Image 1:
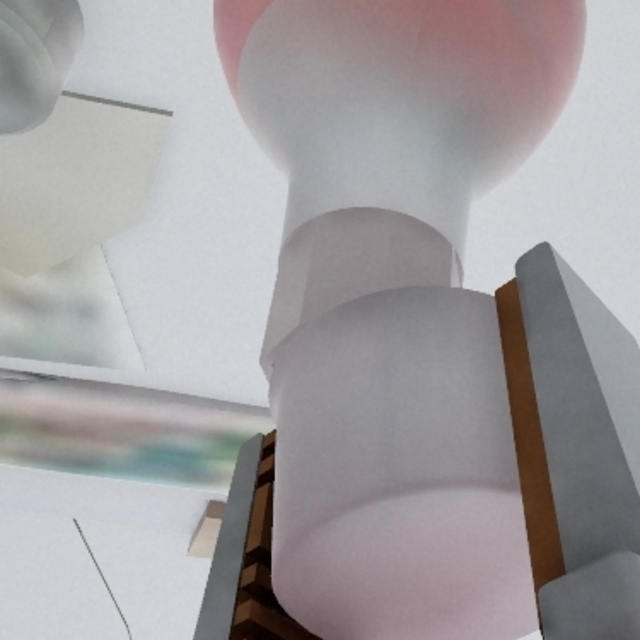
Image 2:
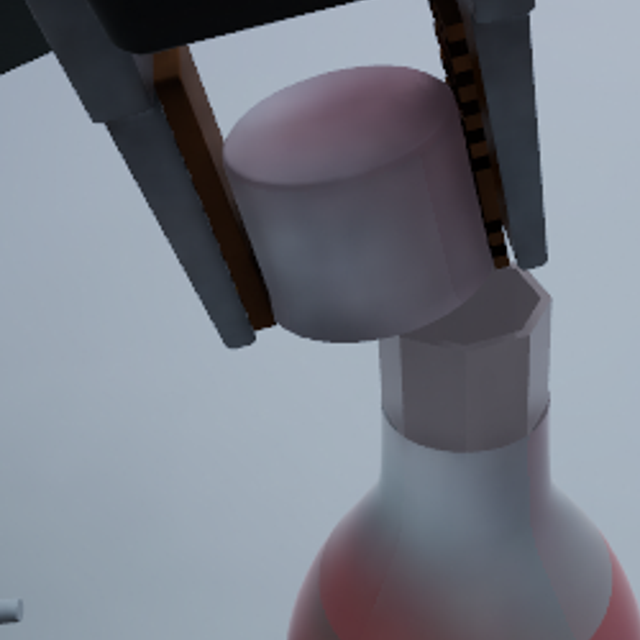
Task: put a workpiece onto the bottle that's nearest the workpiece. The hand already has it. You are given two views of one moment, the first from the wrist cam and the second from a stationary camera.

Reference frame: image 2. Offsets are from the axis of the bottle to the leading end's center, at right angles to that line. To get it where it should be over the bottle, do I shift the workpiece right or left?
right
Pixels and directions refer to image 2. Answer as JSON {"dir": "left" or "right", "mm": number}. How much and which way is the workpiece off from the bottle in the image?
{"dir": "left", "mm": 11.4}
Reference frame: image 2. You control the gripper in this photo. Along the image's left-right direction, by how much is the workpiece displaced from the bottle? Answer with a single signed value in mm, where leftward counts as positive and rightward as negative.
+11.4 mm
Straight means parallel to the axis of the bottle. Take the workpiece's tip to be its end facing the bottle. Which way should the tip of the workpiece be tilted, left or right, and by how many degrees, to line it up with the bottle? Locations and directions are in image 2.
Left, 11 degrees
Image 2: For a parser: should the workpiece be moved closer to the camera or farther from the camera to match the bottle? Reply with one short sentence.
It should be moved farther from the camera.
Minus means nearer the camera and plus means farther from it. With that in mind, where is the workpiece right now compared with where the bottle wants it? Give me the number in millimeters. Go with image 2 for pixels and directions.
-3.8 mm
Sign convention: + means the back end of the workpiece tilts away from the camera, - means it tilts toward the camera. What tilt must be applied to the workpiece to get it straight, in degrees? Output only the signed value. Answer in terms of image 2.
+2
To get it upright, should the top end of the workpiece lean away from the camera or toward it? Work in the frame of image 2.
away
